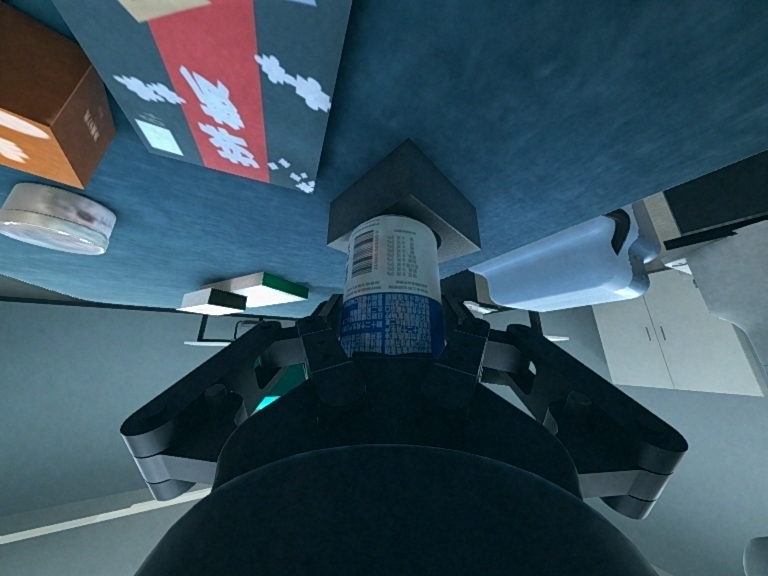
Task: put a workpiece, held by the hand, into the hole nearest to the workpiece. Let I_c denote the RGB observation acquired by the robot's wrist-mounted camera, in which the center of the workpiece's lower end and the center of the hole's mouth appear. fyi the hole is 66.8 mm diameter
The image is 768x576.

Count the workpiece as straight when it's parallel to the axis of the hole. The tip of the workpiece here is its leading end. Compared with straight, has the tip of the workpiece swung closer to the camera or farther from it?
farther

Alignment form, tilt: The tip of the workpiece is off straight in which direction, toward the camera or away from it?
The tip is off straight by 6° away from the camera.

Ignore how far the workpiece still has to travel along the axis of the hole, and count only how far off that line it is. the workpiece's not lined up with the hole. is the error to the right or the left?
to the left

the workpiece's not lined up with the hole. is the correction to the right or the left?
to the right

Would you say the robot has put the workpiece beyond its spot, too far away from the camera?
No
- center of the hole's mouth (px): (402, 245)
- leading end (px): (392, 235)
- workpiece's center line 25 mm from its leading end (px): (392, 265)
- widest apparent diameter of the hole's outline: 78 px
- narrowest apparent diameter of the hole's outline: 37 px
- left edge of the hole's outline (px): (363, 246)
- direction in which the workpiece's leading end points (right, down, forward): [0.02, -0.93, 0.38]
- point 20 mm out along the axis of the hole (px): (402, 267)
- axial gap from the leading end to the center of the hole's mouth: 5.1 mm
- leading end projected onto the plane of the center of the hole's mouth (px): (392, 229)
